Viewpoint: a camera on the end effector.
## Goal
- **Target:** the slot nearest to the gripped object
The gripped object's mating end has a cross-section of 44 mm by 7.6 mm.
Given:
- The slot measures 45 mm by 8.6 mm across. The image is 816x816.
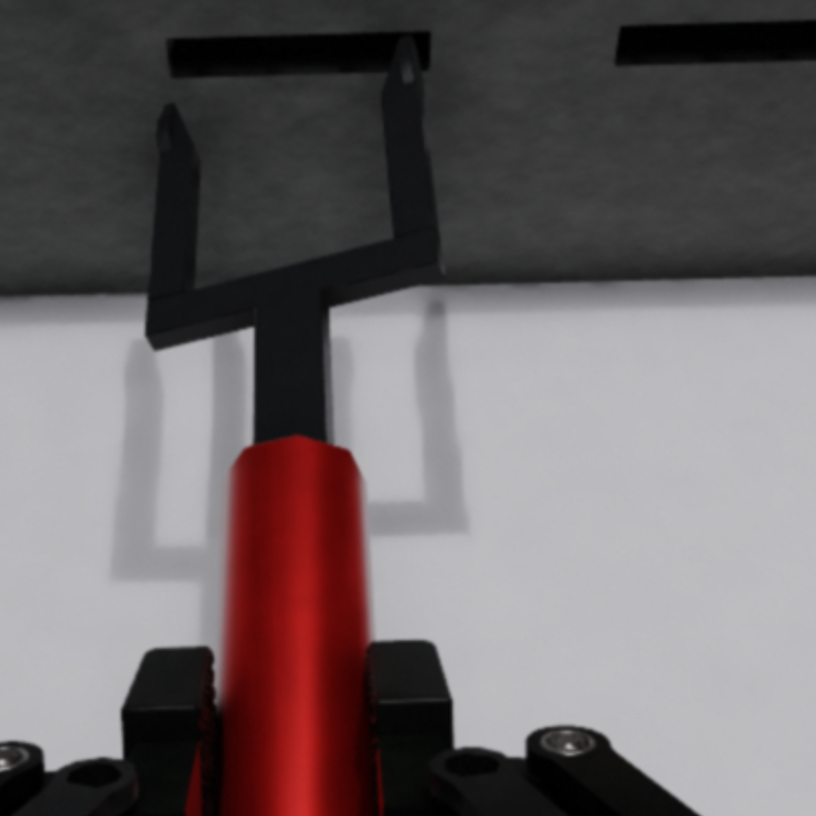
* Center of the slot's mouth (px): [298, 55]
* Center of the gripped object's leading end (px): [288, 78]
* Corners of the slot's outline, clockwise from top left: [165, 38], [431, 31], [429, 71], [170, 78]
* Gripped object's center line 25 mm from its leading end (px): [289, 177]
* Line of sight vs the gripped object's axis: 38 deg
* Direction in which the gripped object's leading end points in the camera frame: [-0.01, -0.69, 0.72]
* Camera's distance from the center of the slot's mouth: 25.2 cm
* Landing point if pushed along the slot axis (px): [288, 54]
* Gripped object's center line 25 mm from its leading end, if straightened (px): [289, 178]
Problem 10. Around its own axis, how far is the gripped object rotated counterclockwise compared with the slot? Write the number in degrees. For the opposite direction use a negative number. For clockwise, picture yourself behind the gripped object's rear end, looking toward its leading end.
18
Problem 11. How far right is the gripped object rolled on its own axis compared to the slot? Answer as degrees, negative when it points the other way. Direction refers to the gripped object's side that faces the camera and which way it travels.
-18
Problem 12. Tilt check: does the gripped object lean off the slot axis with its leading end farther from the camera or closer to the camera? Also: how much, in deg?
1 deg farther
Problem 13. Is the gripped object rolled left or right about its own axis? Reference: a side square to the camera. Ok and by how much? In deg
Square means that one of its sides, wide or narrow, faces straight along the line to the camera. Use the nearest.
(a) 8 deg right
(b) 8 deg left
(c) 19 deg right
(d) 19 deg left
d
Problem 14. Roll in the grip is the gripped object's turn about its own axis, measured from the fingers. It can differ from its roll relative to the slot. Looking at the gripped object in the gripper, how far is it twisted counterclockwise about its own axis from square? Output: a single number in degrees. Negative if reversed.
17
